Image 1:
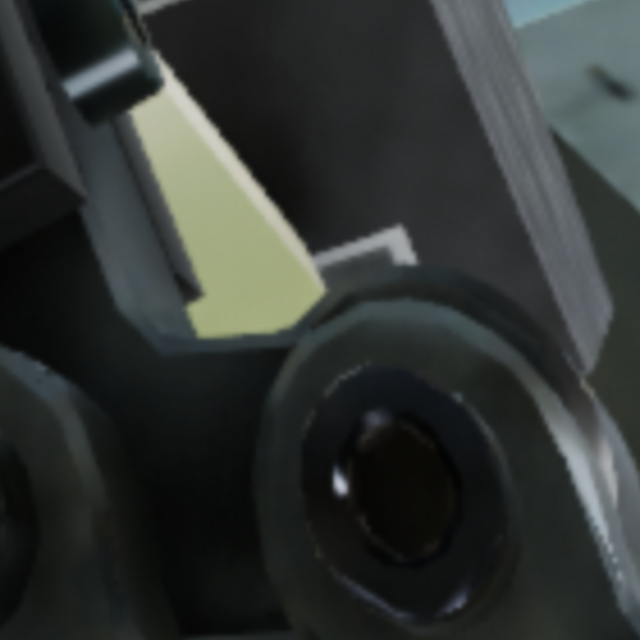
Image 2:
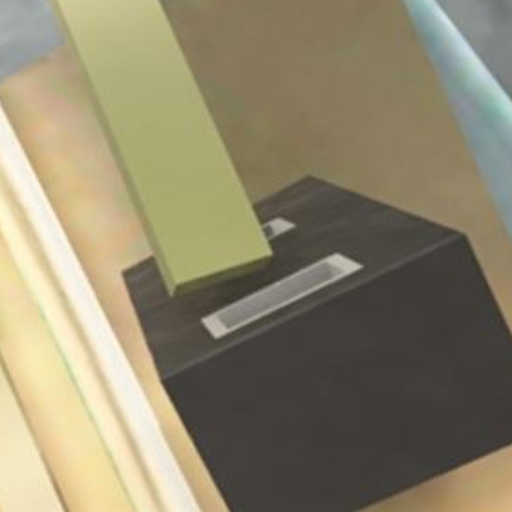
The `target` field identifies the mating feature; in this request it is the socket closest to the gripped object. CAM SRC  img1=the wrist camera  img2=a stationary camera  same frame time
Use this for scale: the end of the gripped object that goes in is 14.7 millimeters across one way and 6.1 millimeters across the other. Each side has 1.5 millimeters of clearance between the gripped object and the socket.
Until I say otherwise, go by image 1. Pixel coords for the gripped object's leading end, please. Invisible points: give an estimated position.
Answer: (256, 307)

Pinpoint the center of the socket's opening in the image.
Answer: (331, 321)

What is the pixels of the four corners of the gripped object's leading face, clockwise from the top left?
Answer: (181, 311), (305, 241), (333, 304), (206, 375)

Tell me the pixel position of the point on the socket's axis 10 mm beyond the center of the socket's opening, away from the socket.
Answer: (311, 343)

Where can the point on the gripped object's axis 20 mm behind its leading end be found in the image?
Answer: (194, 234)

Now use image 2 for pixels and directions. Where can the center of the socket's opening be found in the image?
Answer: (277, 294)

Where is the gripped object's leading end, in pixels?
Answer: (222, 278)

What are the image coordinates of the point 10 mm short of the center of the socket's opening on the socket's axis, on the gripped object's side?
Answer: (247, 233)

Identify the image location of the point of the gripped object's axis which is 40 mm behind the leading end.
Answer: (123, 50)

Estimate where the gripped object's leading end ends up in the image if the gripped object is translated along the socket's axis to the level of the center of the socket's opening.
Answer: (236, 307)

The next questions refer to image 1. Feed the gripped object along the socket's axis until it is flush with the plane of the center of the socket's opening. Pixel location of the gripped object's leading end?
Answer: (266, 298)

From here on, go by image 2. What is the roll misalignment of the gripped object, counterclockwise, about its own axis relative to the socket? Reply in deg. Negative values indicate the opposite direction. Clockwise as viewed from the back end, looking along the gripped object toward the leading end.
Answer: 10

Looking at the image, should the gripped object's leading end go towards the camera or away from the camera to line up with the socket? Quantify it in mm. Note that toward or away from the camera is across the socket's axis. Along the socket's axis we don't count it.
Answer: towards, 3.0 mm

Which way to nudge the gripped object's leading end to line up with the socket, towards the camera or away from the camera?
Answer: towards

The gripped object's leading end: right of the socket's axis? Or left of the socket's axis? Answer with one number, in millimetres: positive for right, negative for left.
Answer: -5.9

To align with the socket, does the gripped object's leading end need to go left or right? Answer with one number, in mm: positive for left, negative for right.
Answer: -5.9

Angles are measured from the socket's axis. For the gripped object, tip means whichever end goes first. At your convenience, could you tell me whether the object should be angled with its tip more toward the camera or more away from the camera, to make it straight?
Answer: Away

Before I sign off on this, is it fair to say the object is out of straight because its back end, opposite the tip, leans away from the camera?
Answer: Yes

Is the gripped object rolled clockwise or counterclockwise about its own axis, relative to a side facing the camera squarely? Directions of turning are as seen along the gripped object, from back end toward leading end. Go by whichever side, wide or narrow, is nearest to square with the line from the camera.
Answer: counterclockwise
